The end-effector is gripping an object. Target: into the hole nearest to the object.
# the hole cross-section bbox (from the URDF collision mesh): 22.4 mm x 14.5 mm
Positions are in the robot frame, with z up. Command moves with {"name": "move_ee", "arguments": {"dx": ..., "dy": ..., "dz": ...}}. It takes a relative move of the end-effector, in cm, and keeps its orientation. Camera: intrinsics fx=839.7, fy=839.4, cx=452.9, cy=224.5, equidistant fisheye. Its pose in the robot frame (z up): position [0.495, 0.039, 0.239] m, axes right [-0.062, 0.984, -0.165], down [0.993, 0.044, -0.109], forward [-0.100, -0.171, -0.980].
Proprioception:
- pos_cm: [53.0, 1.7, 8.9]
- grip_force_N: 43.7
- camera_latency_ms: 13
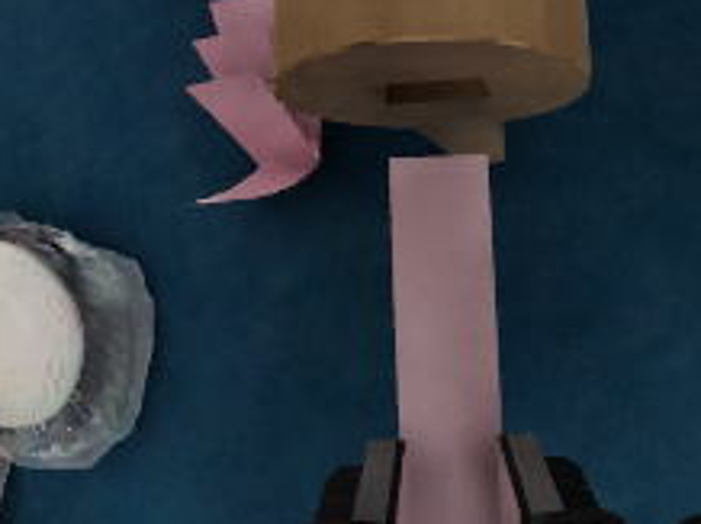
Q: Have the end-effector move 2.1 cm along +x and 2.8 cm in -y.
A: {"name": "move_ee", "arguments": {"dx": 2.1, "dy": -2.8, "dz": 0.0}}
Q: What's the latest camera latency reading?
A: 13 ms
